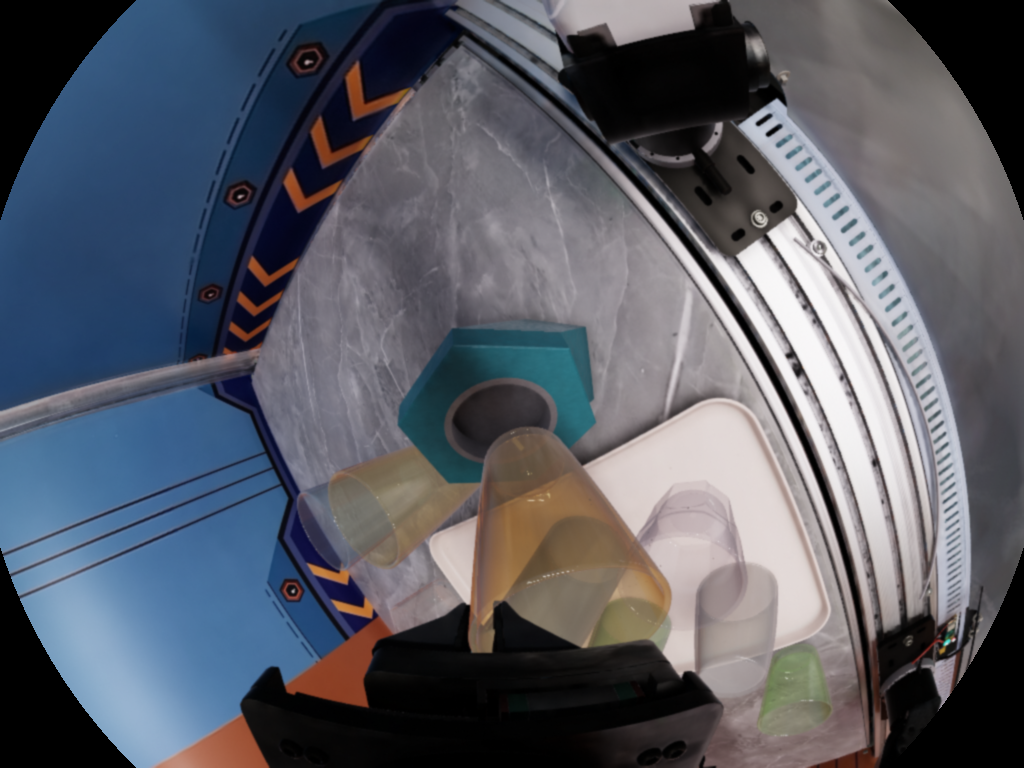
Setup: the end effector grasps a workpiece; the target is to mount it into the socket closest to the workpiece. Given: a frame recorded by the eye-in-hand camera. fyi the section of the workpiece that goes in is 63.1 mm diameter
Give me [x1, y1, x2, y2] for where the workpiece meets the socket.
[260, 348, 680, 768]
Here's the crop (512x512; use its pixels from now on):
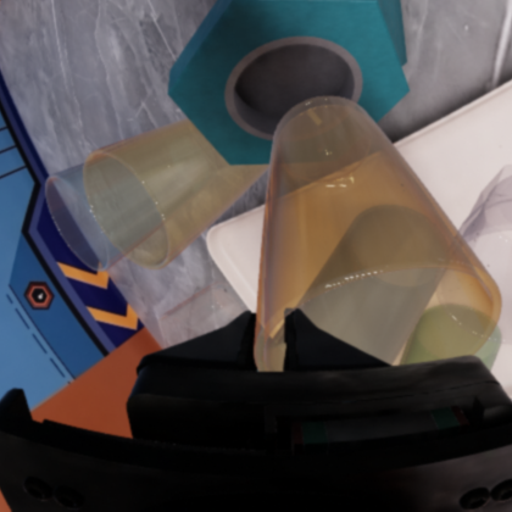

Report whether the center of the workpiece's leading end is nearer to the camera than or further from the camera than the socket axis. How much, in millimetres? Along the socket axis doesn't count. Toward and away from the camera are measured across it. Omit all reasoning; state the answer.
Further, 31.9 mm

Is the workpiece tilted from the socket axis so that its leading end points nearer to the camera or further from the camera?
Further

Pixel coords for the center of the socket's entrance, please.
[294, 94]

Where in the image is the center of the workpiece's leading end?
[324, 141]

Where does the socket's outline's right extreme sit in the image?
[354, 79]

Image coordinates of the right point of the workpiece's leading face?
[374, 128]

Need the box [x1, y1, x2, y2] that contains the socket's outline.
[233, 44, 354, 136]

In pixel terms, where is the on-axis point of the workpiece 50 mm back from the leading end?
[339, 193]

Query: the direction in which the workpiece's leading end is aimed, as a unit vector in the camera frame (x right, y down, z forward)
[-0.11, -0.30, 0.95]

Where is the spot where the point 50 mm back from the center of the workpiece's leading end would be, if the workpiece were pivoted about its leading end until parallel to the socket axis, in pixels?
[343, 213]

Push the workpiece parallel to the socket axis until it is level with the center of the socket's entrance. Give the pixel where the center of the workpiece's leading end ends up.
[321, 128]

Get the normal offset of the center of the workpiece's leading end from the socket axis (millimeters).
33.4 mm
